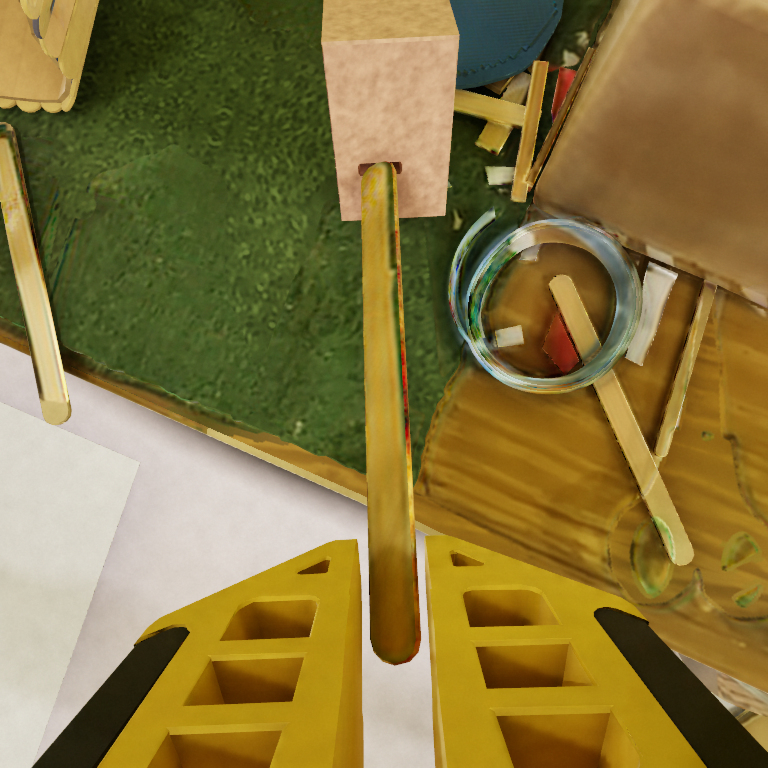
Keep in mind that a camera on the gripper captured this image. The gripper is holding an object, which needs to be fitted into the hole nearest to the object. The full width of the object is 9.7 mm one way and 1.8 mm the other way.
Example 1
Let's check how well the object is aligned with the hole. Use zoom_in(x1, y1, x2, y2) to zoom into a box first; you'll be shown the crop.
zoom_in(280, 100, 460, 280)
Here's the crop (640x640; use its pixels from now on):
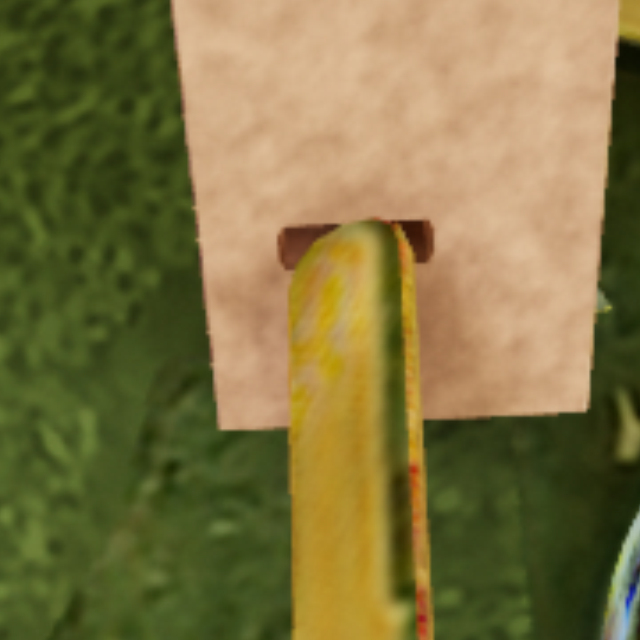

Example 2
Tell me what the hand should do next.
Tilt the object's back end 13.1° closer to the camera, pivoting on its leading end. Roll it 26.8° clockwise, as seen from its back end. Move the object 1.5 mm farther from the camera. Then push it straight in.
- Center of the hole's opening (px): (356, 244)
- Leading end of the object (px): (348, 228)
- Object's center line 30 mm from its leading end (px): (360, 577)
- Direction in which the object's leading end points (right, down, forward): [-0.03, -0.93, 0.38]

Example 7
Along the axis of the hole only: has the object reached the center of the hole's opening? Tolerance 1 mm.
Yes
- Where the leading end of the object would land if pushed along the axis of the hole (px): (347, 226)
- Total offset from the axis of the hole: 1.6 mm
